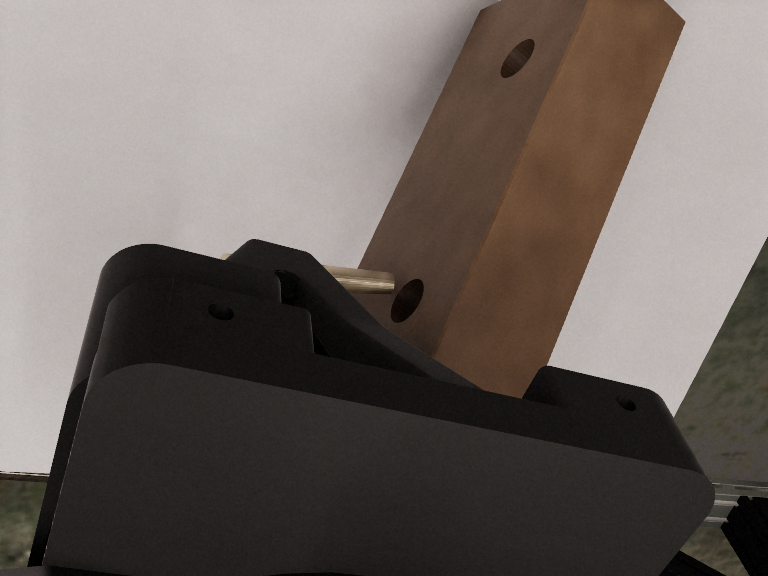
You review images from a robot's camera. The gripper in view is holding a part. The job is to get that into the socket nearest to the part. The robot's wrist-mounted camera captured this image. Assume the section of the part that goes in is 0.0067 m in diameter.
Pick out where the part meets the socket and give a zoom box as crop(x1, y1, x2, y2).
crop(300, 210, 440, 350)
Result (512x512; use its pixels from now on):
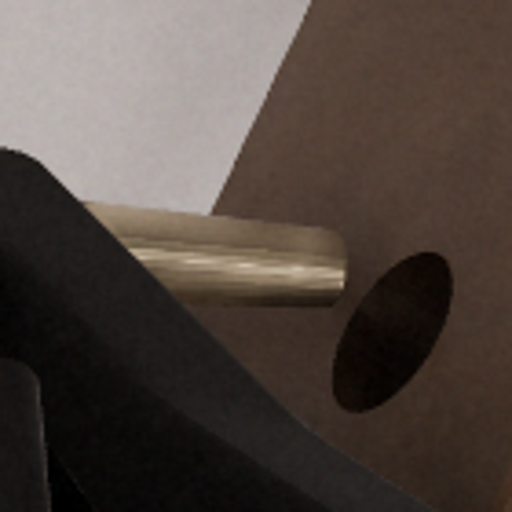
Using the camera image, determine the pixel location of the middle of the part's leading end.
[331, 269]
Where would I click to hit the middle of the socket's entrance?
[391, 331]
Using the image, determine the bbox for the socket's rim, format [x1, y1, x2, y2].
[331, 251, 452, 412]
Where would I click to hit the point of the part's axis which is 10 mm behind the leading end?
[189, 258]
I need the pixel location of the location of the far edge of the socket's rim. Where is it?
[355, 309]
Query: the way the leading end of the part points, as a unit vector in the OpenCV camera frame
[0.88, 0.06, 0.48]
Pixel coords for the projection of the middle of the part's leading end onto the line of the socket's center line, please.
[367, 316]
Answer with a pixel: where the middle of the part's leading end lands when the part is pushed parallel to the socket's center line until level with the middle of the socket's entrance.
[354, 283]
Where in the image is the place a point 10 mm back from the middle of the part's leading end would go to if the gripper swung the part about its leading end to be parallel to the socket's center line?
[208, 192]
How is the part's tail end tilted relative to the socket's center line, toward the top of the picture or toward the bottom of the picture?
down
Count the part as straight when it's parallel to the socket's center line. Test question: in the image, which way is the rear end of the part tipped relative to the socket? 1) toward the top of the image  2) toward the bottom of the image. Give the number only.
2
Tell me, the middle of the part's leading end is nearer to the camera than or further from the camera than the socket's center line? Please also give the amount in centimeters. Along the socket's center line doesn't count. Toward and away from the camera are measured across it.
further, 0.8 cm
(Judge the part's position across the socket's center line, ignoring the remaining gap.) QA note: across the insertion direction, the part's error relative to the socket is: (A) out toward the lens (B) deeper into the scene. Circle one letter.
B
